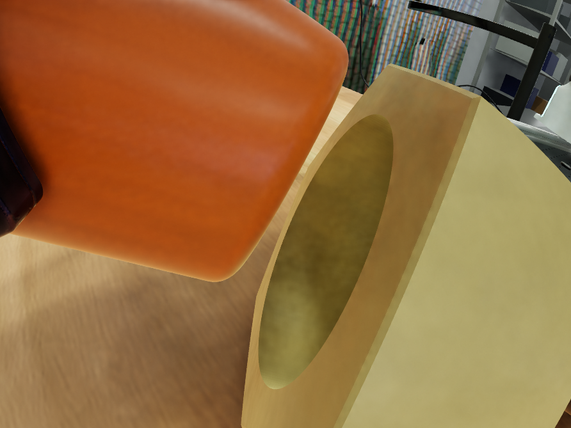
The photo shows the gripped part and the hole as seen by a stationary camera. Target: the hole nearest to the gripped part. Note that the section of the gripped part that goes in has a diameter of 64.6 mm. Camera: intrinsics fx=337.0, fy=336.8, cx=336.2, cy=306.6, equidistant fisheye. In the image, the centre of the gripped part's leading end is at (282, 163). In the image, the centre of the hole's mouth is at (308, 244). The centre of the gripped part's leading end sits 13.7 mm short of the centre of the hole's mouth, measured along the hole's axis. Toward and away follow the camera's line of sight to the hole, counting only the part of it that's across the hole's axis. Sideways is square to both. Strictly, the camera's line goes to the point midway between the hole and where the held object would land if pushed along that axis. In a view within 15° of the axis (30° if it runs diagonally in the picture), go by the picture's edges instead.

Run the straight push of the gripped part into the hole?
Not yet. Tilt the gripped part's rear end 3° toward the bottom of the picture and 2° to the far side, pivoting on its leading end. Shift the gripped part 14.8 mm toward the bottom of the picture and 5.3 mm to the far side. Then slide it straight in.
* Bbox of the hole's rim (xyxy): [258, 114, 392, 389]
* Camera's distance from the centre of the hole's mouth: 8.1 cm
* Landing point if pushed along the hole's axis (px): (339, 188)
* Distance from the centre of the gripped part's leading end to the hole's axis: 15.7 mm
